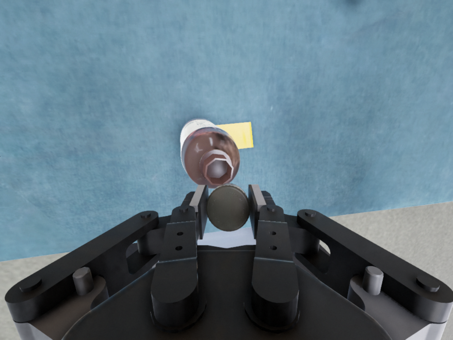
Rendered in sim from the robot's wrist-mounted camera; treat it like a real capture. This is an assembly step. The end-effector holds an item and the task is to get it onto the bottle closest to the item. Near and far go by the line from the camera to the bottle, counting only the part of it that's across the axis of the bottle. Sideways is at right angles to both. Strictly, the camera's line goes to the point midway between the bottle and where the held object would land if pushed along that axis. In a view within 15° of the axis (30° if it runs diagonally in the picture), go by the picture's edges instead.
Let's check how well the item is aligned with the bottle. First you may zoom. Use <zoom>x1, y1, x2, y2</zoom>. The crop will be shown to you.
<zoom>170, 130, 280, 240</zoom>
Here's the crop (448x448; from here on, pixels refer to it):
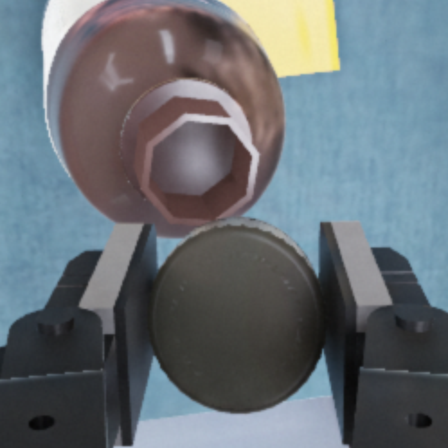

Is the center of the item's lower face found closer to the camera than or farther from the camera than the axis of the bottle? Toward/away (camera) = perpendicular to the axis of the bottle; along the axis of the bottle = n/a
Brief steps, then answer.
Leading end at [239, 301], bottle at [200, 171]
Gap along the axis ≈ 27.9 mm
Pushed straight on, it lands at [209, 243]
Its miss has a component of 67.8 px farther from the camera
Scale that way ≈ 4.46 px/mm
Offset = 67.8 / 4.46 = 15.2 mm
Final answer: Farther

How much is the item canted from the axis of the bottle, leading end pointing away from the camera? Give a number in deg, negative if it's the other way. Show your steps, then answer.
Leading end at [239, 301]
10 mm back along its center line: [237, 310]
If it were straight, that would be at [251, 327]
The difference has a component of 19.3 px closer to the camera
At about 5.2 px/mm, that's 19.3 / 5.2 = 3.7 mm
Its tail end leans asin(3.7 / 10) = 22° that way, so its leading end points farther from the camera
Final answer: +22

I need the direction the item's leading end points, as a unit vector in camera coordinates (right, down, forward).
[0.03, 0.01, 1.00]
